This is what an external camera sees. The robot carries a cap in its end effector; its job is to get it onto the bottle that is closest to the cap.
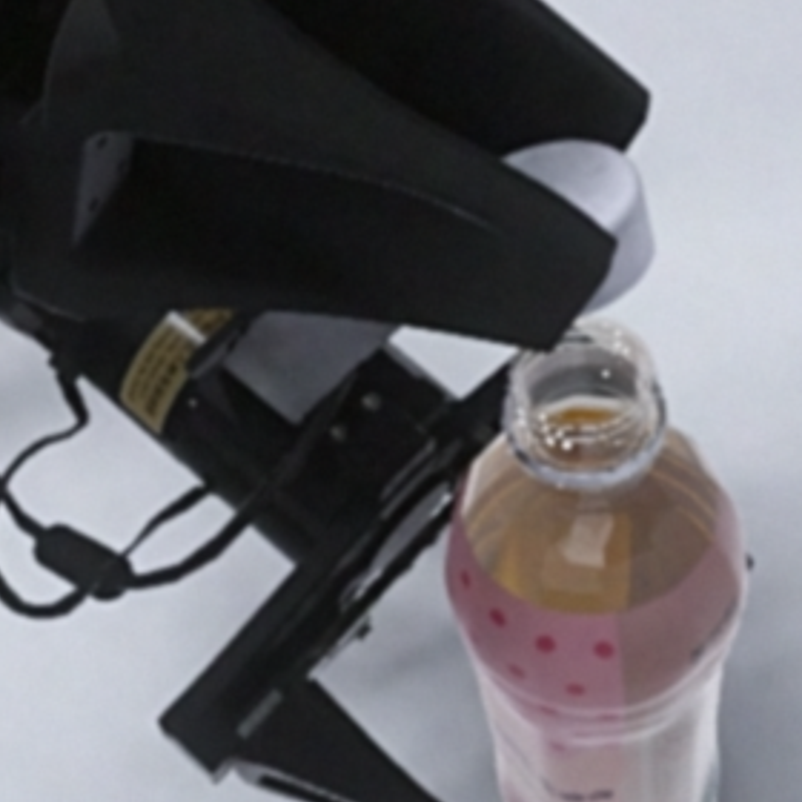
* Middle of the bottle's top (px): (584, 368)
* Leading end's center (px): (561, 260)
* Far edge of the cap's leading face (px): (559, 204)
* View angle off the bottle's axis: 39°
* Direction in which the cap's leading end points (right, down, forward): [0.27, 0.71, 0.65]
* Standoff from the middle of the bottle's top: 25.2 mm
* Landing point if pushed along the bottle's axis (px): (568, 362)

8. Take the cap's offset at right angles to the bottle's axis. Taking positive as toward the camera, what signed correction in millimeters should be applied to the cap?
+1.8 mm

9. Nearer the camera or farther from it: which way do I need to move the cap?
Nearer the camera.

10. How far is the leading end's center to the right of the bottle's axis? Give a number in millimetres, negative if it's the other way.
-2.6

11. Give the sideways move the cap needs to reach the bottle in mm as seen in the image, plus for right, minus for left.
+2.6 mm

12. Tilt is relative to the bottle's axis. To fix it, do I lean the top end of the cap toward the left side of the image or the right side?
Right side

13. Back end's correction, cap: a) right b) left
a

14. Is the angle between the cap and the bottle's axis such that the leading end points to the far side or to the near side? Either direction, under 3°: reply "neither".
Near side

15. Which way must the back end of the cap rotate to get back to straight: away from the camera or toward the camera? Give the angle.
Toward the camera, 7°
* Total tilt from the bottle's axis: 12°
